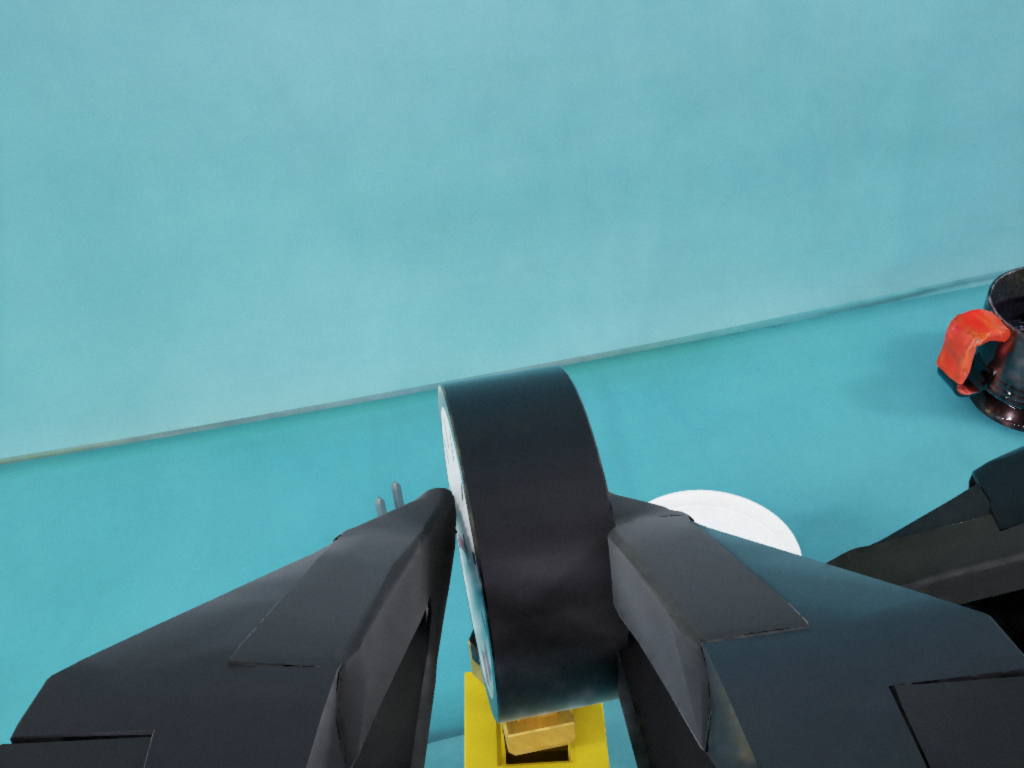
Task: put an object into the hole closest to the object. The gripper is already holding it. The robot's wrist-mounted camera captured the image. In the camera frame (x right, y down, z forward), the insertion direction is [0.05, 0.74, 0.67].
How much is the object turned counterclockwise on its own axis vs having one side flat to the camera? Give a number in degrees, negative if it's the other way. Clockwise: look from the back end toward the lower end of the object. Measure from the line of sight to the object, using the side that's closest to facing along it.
9.4
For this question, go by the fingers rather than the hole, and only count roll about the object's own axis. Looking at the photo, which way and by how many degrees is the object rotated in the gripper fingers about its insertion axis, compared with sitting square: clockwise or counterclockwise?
counterclockwise, 9.7°
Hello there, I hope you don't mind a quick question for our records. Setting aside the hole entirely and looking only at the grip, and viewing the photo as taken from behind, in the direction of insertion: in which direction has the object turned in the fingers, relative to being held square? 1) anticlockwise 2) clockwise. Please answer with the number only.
1
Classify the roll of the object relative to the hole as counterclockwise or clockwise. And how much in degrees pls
counterclockwise, 9.3°
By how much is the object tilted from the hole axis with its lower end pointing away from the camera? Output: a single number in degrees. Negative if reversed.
-1.8
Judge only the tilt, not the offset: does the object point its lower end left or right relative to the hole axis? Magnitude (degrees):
left, 0.5°
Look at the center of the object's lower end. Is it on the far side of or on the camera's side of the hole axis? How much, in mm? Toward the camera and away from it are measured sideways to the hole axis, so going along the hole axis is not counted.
camera's side, 1.9 mm
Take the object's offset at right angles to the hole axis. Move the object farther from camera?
Yes
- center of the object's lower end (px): (535, 725)
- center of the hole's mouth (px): (534, 728)
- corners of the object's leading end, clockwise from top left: (500, 705), (558, 694), (572, 746), (511, 759)
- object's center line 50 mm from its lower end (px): (525, 541)
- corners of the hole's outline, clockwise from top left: (498, 698), (567, 694), (572, 759), (500, 763)
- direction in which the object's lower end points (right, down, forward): [0.05, 0.76, 0.65]
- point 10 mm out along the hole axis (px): (532, 699)
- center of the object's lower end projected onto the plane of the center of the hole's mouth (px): (536, 737)
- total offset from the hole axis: 1.9 mm
